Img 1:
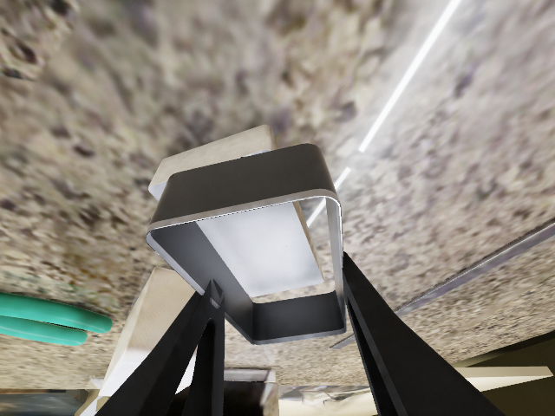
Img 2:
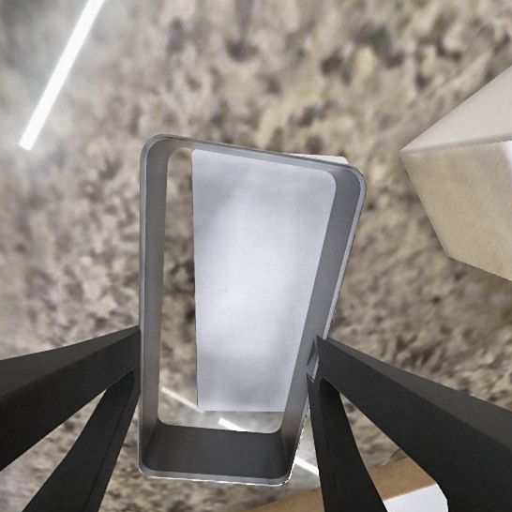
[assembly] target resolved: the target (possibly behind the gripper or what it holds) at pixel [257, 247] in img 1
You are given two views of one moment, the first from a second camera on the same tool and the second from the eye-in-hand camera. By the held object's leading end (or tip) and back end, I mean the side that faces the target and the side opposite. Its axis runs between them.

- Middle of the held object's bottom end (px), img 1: [275, 251]
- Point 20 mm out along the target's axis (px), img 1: [257, 284]
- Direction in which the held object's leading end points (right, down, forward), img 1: [-0.06, -0.70, 0.71]
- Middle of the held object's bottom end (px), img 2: [234, 317]
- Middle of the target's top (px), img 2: [261, 303]
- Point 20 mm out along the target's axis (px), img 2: [265, 328]
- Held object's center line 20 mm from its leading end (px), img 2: [232, 346]
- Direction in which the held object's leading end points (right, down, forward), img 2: [-0.04, -0.37, 0.93]
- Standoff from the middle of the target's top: 6.9 mm
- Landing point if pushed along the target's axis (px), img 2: [234, 309]
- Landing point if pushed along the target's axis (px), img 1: [274, 239]

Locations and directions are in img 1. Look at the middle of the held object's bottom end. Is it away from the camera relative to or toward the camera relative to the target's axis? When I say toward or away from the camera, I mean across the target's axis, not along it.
Toward

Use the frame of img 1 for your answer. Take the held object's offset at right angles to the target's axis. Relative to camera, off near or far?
Near

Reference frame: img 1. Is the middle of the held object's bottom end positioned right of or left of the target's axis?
Right

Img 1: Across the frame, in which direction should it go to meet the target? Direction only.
left

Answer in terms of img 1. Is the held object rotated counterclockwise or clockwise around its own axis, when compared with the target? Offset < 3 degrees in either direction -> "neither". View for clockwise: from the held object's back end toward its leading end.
Clockwise

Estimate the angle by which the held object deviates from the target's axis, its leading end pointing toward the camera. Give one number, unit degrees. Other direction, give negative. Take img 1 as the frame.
0
